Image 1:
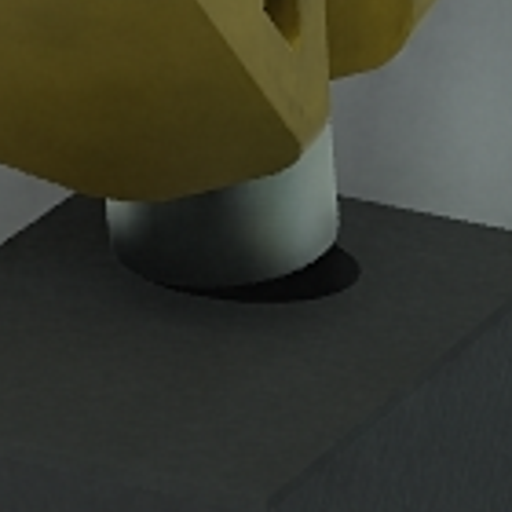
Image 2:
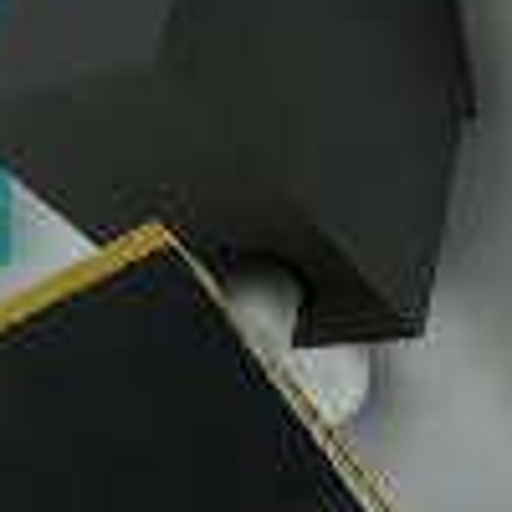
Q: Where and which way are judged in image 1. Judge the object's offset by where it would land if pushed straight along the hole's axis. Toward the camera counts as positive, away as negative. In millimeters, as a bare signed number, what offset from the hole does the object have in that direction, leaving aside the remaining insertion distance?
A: 3

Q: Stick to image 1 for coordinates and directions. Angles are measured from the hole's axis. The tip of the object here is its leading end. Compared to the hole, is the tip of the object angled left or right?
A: Right.

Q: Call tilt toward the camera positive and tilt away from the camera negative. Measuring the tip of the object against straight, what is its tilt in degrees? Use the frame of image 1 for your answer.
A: -5°

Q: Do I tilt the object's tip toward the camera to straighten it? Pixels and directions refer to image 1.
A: Yes.

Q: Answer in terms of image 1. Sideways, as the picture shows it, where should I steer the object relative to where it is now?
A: Further right
